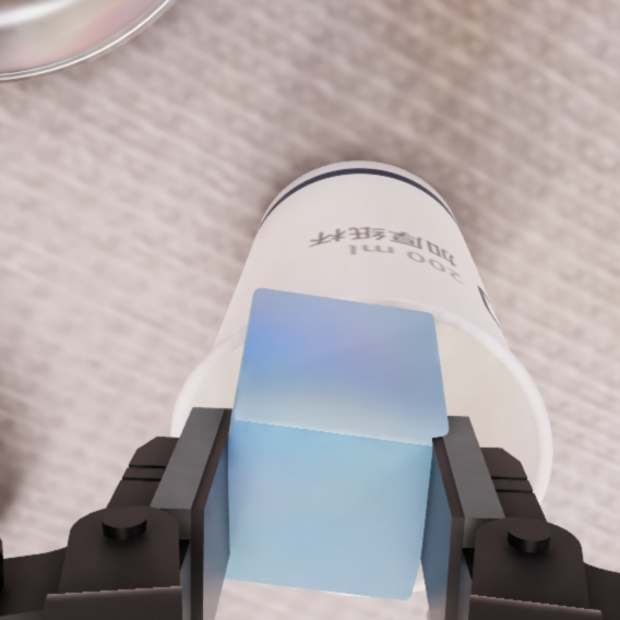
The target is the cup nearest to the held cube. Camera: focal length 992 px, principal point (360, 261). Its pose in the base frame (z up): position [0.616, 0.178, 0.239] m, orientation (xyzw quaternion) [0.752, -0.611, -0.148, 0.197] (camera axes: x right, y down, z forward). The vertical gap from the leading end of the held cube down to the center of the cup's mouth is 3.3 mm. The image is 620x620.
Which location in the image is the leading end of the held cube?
(331, 371)
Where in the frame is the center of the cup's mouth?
(361, 460)
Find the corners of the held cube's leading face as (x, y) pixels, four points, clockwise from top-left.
(254, 283), (435, 310), (401, 450), (234, 427)
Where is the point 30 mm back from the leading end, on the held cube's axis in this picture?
(327, 480)
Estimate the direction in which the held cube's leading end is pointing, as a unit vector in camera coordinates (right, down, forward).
[-0.01, -0.48, 0.88]
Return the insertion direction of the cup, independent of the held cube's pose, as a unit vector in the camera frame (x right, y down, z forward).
[-0.02, -0.48, 0.88]
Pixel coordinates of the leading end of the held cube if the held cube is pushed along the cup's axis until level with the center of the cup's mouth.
(331, 360)
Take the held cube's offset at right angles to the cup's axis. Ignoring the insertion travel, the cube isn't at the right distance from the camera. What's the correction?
Move it farther from the camera.
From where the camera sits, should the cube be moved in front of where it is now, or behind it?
behind
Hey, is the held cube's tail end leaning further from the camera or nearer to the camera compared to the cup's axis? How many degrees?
0°
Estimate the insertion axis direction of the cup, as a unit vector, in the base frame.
[0.00, 0.00, -1.00]
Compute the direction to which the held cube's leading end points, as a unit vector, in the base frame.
[0.00, -0.01, -1.00]
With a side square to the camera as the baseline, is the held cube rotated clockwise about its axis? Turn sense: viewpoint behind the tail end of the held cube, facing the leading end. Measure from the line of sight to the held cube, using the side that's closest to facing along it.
Yes
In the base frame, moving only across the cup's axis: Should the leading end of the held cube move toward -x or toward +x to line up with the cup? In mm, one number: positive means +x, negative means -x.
-22.3
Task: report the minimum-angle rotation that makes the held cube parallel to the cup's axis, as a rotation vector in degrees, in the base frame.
[1, 0, 0]
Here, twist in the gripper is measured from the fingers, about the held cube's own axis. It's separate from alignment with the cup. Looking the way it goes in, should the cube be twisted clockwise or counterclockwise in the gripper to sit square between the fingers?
It should be twisted counterclockwise in the gripper.
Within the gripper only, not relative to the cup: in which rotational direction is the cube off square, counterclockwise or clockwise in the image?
Clockwise
